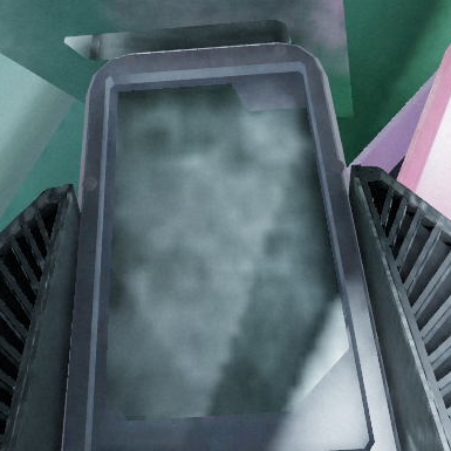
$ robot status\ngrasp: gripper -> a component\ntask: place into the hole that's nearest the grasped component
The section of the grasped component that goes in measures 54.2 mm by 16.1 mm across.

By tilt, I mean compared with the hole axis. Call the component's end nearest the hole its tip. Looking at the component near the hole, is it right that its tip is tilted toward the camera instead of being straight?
No
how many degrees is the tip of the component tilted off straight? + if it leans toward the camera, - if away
-9.6°
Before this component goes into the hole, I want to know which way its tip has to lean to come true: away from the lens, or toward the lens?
Toward the lens
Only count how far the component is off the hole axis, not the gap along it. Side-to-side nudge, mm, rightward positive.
-7.3 mm
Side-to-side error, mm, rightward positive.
7.3 mm
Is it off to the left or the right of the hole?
right
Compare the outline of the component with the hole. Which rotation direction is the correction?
Counterclockwise
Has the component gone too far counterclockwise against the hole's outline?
No
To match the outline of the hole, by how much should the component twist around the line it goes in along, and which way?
Anticlockwise, 12.0°.
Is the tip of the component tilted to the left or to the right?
The tip is tilted to the left.
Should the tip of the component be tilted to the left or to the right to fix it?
The tip should be tilted to the right.
